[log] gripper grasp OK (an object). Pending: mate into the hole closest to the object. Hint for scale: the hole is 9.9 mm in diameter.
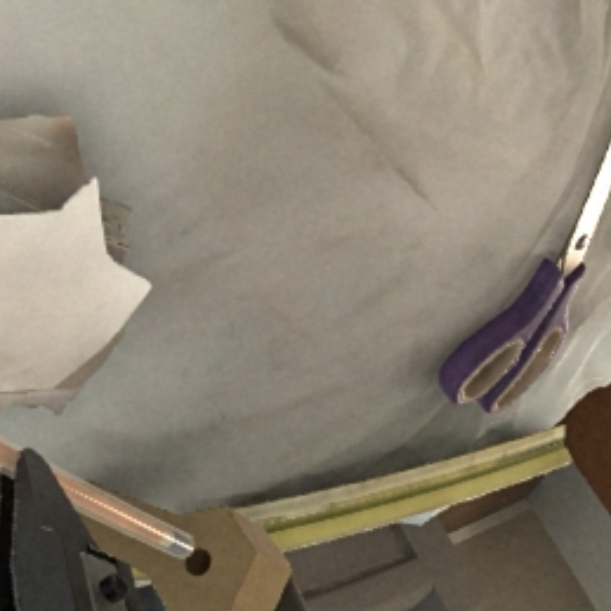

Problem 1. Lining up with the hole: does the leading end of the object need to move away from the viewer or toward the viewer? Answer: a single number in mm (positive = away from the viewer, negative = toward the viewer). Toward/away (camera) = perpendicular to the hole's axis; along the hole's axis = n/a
8

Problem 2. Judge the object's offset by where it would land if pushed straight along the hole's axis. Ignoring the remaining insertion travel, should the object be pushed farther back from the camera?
Yes.

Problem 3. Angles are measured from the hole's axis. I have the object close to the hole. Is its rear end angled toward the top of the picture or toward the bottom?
Top

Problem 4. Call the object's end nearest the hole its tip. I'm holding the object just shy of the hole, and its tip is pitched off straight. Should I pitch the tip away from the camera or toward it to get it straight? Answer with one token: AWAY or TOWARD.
AWAY

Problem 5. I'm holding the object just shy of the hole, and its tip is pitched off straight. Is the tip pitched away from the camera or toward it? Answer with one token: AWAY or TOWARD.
TOWARD
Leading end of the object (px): (184, 547)
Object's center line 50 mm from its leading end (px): (69, 490)
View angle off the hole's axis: 29 degrees
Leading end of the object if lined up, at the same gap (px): (159, 547)
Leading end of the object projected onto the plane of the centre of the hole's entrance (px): (222, 562)
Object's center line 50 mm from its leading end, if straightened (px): (86, 504)
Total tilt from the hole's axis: 9 degrees
